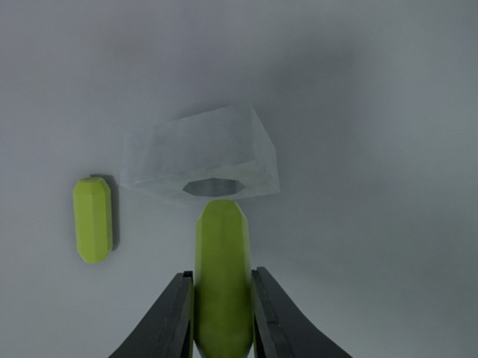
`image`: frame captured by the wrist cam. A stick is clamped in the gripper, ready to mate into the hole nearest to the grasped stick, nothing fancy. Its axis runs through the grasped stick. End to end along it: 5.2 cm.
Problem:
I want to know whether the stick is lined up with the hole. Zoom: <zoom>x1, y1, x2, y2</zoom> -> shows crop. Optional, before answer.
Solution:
<zoom>100, 88, 370, 358</zoom>
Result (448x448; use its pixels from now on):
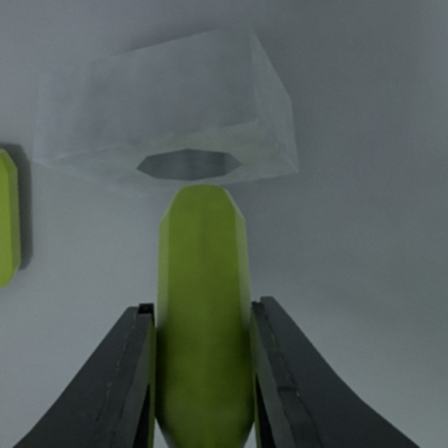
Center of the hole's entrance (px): [189, 166]
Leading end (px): [201, 194]
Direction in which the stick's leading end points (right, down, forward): [-0.05, -0.87, 0.49]
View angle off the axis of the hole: 73°
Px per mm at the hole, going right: 4.3
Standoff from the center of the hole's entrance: 6 mm
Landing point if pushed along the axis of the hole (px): [200, 171]
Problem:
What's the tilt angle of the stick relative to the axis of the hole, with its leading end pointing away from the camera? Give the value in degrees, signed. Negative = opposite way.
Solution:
10
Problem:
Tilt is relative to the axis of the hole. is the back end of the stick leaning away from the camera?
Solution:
no
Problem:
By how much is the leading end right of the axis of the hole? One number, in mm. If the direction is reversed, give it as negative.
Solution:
3
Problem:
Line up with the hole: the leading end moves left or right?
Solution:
Left
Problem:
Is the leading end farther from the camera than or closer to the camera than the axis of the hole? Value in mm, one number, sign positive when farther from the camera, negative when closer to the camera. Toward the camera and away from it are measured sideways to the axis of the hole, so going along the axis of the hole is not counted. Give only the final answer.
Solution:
5
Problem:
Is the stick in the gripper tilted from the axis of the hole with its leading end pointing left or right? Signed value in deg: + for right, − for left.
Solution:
1
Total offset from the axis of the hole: 5 mm
